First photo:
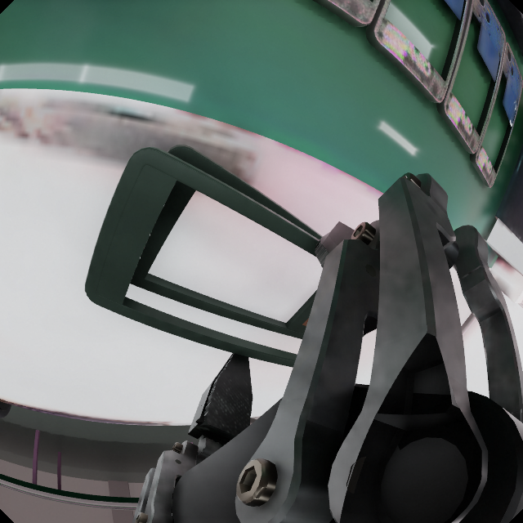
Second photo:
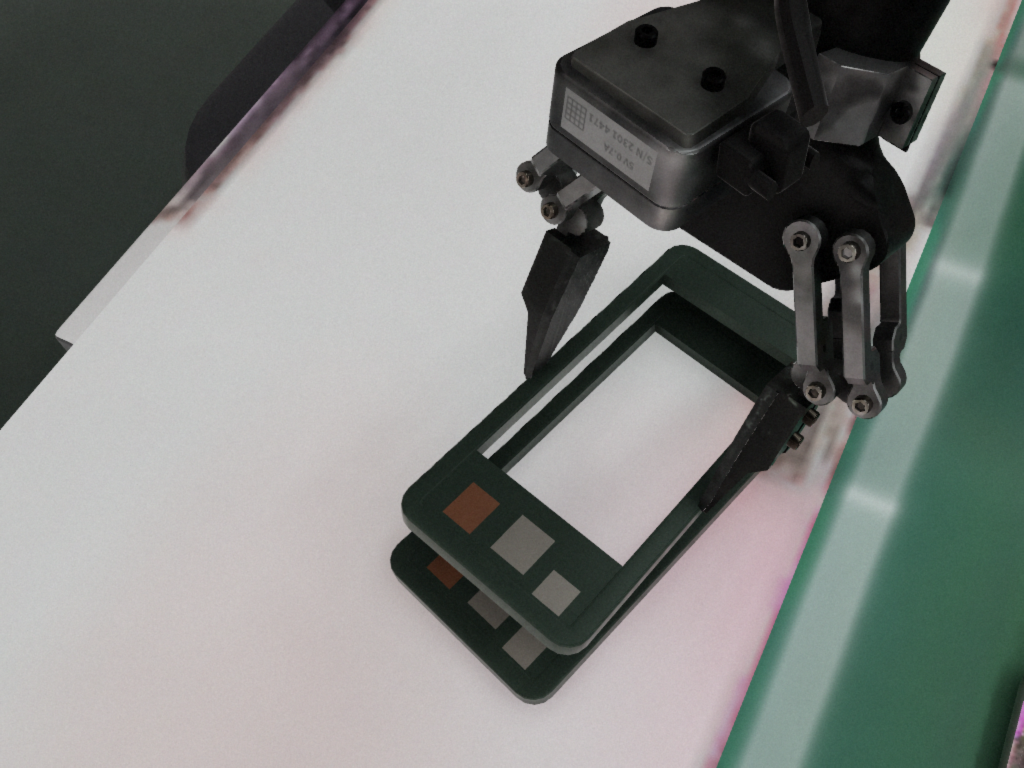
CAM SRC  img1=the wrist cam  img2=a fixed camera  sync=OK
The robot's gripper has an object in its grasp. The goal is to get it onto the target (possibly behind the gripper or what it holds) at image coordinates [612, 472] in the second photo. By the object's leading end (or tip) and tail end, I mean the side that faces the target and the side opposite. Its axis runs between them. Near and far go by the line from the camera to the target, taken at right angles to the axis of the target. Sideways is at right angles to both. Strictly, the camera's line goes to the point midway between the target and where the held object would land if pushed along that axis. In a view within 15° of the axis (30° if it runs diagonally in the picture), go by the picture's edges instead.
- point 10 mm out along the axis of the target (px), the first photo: x=272, y=287
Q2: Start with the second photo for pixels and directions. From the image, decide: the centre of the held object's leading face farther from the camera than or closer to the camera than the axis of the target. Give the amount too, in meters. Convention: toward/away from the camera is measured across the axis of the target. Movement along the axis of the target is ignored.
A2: 0.009 m farther
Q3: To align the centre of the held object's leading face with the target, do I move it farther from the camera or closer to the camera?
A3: closer
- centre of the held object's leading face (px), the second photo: x=631, y=427
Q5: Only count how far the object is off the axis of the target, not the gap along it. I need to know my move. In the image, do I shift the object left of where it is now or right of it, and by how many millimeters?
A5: Left of it, 6 mm
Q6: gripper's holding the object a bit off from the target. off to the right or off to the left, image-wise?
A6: to the right
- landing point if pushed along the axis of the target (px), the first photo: x=251, y=272
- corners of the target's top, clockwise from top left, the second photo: x=378, y=559, x=675, y=281, x=832, y=390, x=533, y=712
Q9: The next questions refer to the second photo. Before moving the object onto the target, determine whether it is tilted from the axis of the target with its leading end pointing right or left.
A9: left
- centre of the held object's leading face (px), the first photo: x=262, y=294
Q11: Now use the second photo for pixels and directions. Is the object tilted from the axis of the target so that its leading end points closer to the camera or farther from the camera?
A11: closer
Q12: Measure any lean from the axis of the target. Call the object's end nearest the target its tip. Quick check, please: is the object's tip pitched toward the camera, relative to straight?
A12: Yes
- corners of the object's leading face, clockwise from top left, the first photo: x=142, y=139, x=392, y=289, x=323, y=367, x=85, y=290
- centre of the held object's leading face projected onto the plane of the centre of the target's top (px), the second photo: x=629, y=452
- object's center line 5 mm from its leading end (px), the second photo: x=633, y=419
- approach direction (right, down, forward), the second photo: [0.06, 0.51, 0.86]
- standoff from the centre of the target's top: 0.020 m
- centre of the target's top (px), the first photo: x=266, y=277
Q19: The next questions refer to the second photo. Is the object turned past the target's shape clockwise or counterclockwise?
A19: counterclockwise
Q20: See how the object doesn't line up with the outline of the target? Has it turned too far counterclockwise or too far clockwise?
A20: counterclockwise
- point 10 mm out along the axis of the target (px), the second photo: x=613, y=460
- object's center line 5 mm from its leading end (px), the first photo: x=265, y=299
